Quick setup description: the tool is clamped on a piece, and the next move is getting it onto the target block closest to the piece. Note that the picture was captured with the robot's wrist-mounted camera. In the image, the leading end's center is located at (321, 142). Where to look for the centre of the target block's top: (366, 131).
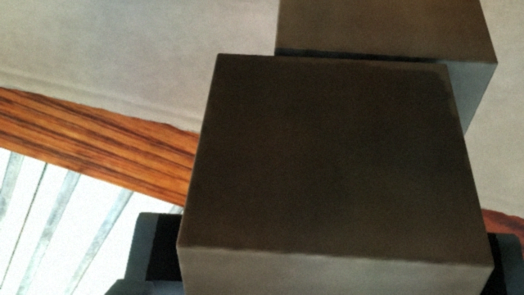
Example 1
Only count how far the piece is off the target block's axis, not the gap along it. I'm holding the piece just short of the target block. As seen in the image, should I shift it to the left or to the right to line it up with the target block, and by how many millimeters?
To the right, 12.9 mm

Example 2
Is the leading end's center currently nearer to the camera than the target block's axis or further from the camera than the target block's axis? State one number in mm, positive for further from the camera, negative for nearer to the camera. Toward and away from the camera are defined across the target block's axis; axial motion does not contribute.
-3.1

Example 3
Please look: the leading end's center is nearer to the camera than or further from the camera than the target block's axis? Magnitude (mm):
Nearer, 3.1 mm

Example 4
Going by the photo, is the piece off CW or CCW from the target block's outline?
It's off 2° CCW.

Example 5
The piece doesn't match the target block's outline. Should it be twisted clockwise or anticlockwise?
clockwise

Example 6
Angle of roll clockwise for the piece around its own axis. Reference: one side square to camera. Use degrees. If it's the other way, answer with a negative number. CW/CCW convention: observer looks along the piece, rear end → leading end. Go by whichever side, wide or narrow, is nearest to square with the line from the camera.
4

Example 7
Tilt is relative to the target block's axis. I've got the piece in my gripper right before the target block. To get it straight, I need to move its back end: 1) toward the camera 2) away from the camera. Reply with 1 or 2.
2

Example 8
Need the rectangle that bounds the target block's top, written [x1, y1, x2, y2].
[263, 46, 500, 197]

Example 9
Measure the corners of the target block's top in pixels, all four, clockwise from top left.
(272, 46), (500, 62), (438, 197), (263, 184)

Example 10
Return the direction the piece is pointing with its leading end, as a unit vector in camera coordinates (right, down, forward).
[0.08, -0.71, 0.70]

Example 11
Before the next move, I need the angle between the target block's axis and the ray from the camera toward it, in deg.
48 deg

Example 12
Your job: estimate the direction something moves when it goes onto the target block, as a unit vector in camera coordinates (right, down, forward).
[0.07, -0.76, 0.65]

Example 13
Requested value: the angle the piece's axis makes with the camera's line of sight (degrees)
45 deg

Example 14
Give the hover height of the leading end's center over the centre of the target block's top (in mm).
6.6 mm

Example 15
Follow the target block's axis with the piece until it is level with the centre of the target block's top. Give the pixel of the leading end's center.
(321, 125)
